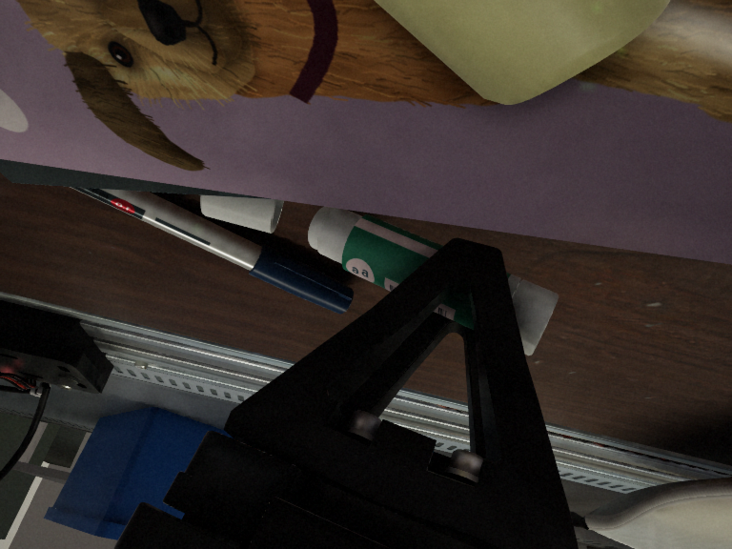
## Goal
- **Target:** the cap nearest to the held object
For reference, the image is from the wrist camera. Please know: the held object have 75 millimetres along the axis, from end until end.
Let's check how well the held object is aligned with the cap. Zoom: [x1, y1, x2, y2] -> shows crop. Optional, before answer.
[220, 90, 450, 320]
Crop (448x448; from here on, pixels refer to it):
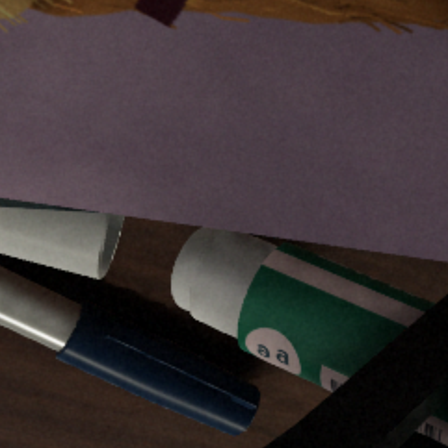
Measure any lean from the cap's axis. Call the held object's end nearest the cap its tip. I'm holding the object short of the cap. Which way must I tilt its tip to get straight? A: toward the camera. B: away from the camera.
A
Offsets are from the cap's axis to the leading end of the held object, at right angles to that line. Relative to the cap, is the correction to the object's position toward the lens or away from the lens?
Toward the lens
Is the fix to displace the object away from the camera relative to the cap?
No
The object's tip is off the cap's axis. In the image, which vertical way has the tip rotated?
Up
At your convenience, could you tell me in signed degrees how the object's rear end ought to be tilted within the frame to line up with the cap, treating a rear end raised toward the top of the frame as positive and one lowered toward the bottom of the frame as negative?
+8.1°
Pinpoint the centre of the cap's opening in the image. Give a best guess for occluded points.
(116, 219)
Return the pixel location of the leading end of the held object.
(193, 264)
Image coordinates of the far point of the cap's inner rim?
(122, 222)
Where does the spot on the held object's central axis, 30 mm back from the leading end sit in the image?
(352, 334)
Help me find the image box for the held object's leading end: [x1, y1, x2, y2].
[168, 222, 218, 305]
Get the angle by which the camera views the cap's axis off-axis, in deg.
82.8°
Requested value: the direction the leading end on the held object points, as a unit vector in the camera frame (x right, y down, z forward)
[-0.86, -0.40, 0.31]
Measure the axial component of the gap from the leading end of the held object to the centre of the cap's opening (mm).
13 mm
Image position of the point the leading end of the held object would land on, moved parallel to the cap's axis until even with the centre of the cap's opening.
(117, 244)
